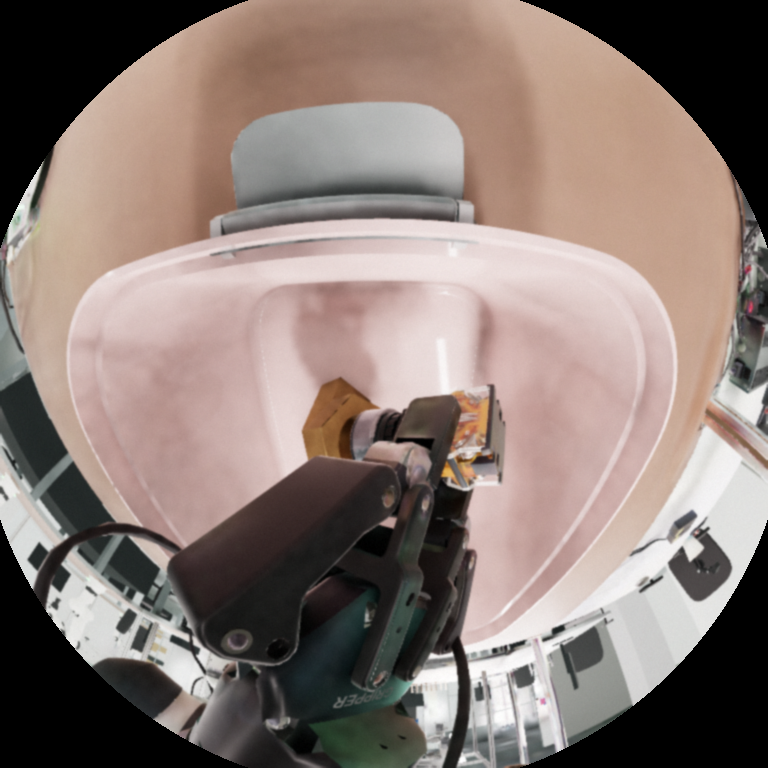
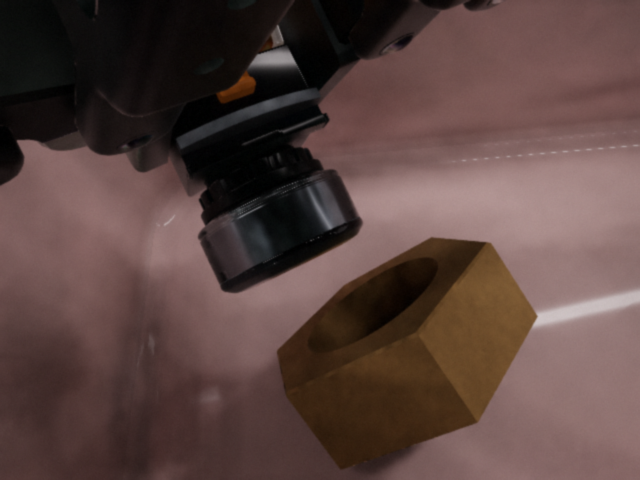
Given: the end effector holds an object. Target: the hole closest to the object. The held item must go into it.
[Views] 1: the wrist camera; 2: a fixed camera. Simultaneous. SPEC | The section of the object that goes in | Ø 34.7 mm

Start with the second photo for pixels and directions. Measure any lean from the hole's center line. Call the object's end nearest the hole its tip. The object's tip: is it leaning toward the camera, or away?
toward

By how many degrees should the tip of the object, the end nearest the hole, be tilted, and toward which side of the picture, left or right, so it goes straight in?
9° to the right

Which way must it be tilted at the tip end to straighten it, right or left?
right

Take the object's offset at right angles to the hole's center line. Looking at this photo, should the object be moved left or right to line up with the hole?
It should be moved right.

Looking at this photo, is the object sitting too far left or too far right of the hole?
It's sitting too far left.

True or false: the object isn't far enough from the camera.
True

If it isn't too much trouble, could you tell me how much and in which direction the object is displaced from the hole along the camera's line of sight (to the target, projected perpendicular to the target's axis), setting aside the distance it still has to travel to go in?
11.7 mm toward the camera
